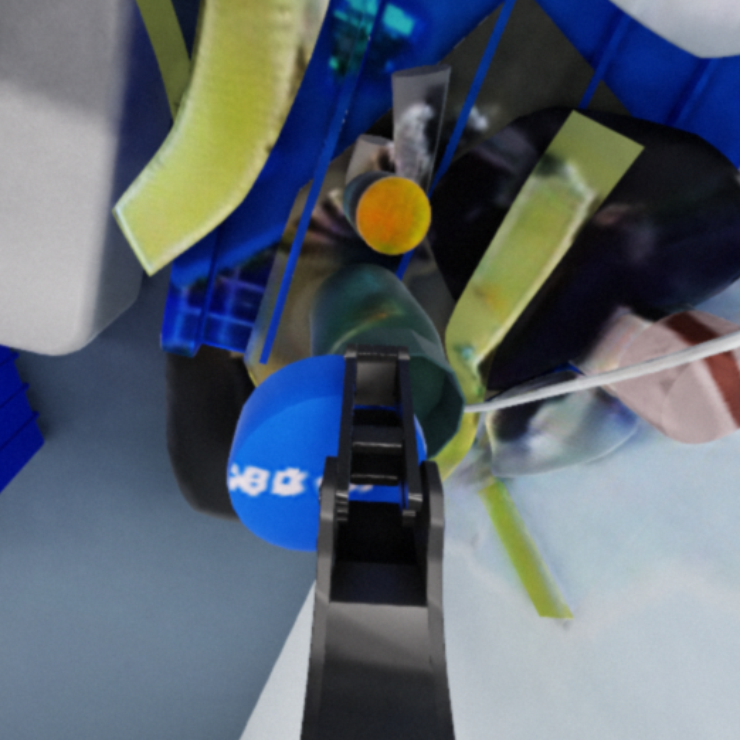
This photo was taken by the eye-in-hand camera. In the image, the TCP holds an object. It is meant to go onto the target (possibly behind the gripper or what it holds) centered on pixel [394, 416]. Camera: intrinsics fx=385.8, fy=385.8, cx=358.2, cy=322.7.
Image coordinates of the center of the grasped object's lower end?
(326, 432)
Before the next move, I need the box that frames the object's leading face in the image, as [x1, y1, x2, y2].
[237, 355, 409, 499]
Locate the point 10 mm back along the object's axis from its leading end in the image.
(329, 448)
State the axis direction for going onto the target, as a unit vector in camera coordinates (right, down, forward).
[-0.13, -0.40, 0.91]
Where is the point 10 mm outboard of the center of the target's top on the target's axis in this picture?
(399, 431)
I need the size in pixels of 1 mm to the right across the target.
2.2
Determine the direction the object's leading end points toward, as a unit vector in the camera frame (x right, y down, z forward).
[-0.18, -0.37, 0.91]
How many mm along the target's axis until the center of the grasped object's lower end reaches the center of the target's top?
9 mm
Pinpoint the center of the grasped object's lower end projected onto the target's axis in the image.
(399, 429)
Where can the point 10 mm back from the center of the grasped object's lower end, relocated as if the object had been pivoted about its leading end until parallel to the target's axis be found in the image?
(328, 449)
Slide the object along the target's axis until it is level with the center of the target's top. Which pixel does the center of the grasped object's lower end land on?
(325, 419)
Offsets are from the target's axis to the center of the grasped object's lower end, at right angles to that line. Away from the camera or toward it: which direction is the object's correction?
Away from the camera.
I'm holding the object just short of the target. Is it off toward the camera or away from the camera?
It's off toward the camera.
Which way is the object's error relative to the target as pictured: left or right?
Left
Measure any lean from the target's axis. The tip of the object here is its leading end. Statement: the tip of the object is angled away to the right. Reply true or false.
false
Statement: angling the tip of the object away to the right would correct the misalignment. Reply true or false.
true
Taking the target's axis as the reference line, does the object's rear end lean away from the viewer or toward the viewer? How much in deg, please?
toward, 1°
